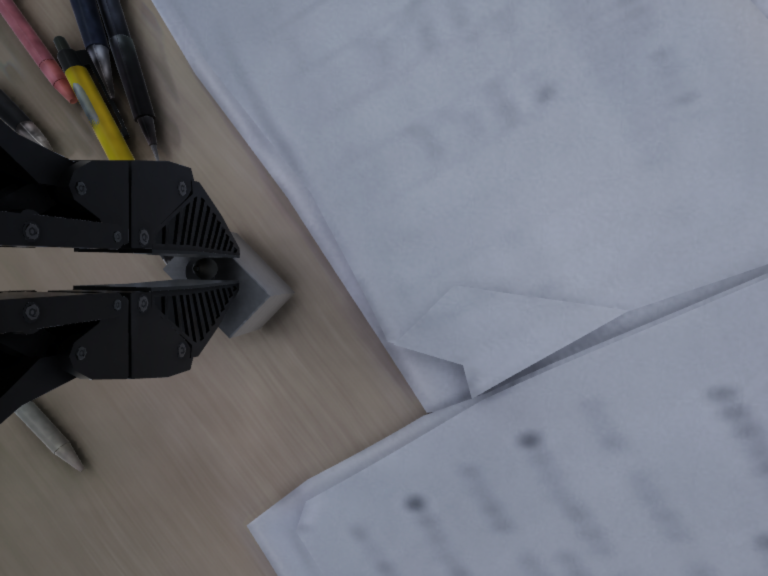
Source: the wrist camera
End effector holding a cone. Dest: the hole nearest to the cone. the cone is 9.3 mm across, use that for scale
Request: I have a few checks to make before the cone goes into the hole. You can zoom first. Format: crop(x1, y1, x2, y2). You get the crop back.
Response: crop(150, 210, 250, 310)
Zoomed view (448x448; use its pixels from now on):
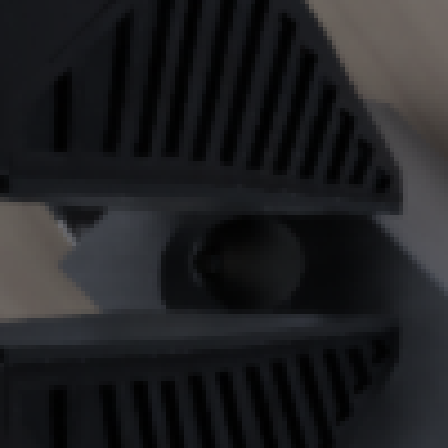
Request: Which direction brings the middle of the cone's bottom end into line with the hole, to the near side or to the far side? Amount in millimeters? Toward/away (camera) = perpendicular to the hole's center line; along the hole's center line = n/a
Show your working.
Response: Leading end at (253, 262), hole at (226, 278)
Gap along the axis ≈ 1.7 mm
Pushed straight in, it lands at (261, 262)
Its miss has a component of 34.8 px to the near side
Scale that way ≈ 9.76 px/mm
Offset = 34.8 / 9.76 = 3.6 mm
Answer: far side, 3.6 mm
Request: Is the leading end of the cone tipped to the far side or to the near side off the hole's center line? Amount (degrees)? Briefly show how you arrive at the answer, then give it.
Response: If it were straight, the cone would be seen about 27° from end-on
It's seen about 11° from end-on
Its back end leans 27 - 11 = 16° to the near side, so its leading end points to the far side
Answer: far side, 16°
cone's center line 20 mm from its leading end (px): (207, 263)
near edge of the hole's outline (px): (295, 279)
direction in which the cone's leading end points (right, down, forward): [-0.17, -0.04, 0.98]
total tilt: 16°
